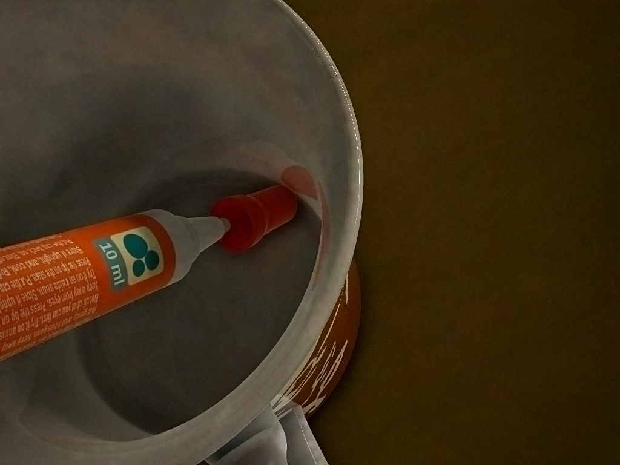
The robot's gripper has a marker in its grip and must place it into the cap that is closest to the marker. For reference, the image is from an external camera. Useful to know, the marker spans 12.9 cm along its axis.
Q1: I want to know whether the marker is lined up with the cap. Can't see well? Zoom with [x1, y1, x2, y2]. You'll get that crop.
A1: [140, 150, 290, 300]
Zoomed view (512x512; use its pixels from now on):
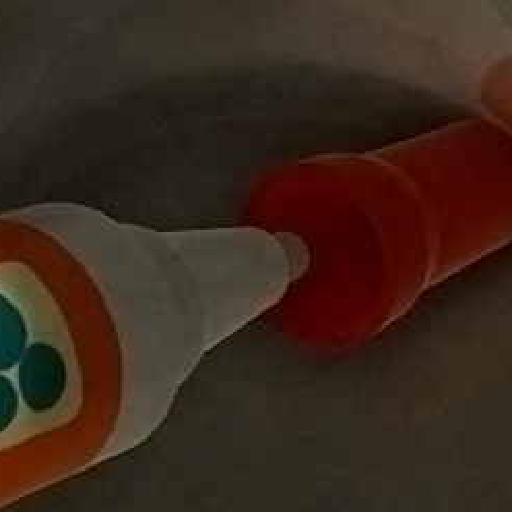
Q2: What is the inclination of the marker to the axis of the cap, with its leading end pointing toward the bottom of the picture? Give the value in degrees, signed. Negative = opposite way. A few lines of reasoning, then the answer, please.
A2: Leading end at (294, 253)
20 mm back along its center line: (124, 313)
If it were straight, that would be at (123, 330)
The difference has a component of 15.5 px toward the top of the picture
At about 15.16 px/mm, that's 15.5 / 15.16 = 1.0 mm
Its rear end leans asin(1.0 / 20) = 3° that way, so its leading end points toward the bottom of the picture
=> 3
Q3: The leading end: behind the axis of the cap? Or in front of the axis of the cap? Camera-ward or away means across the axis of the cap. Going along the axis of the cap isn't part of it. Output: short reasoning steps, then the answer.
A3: Leading end at (294, 253), cap at (315, 257)
Gap along the axis ≈ 4.4 mm
Pushed straight in, it lands at (326, 239)
Its miss has a component of 18.0 px toward the viewer
Scale that way ≈ 10.18 px/mm
Offset = 18.0 / 10.18 = 1.8 mm
=> in front
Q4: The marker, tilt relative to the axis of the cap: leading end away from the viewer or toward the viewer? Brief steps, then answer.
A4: If it were straight, the marker would be seen about 38° from end-on
It's seen about 36° from end-on
Its rear end leans 38 - 36 = 2° toward the viewer, so its leading end points away from the viewer
=> away
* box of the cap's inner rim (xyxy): [248, 178, 383, 334]
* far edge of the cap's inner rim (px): (257, 283)
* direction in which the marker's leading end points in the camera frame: [0.42, -0.21, 0.88]
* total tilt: 4 degrees
